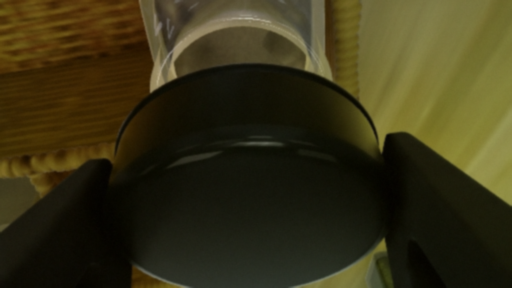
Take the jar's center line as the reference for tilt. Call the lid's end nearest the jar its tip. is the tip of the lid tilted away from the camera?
no
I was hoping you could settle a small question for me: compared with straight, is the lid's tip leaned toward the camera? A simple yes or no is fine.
Yes
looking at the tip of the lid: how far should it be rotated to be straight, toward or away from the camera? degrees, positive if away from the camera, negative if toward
+8°
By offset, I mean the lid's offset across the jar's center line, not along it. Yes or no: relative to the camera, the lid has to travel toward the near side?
Yes
